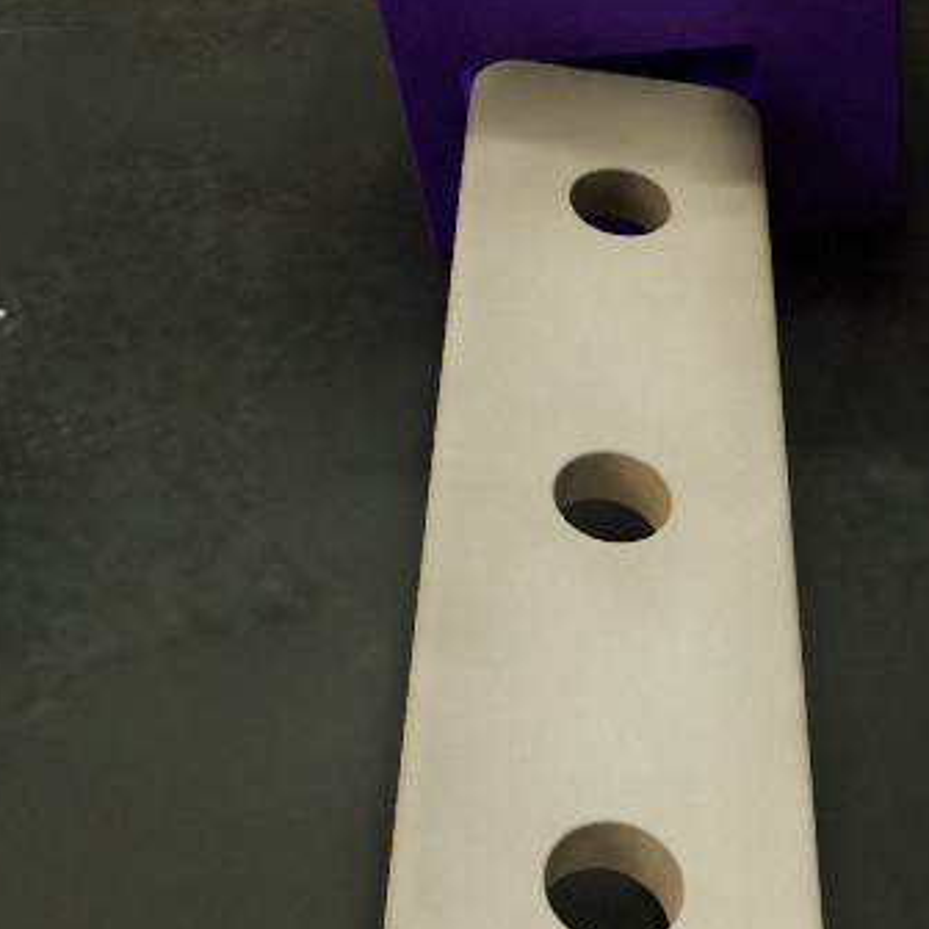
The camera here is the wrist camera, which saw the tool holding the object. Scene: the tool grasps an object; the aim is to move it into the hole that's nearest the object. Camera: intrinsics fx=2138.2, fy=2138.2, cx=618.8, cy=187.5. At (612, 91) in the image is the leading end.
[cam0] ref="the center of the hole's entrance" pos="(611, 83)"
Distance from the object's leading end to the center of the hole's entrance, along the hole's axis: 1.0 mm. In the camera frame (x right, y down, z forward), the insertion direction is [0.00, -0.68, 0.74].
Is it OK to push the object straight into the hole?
No. Tilt the object's rear end 3° away from the camera, pivoting on its leading end. Twist it 15° counterclockwise, as seen from its rear end. Then push it straight in.
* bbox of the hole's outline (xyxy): [459, 43, 762, 123]
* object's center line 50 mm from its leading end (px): (607, 440)
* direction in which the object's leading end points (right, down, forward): [0.01, -0.64, 0.77]
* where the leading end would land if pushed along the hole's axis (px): (612, 85)
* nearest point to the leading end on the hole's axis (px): (611, 89)
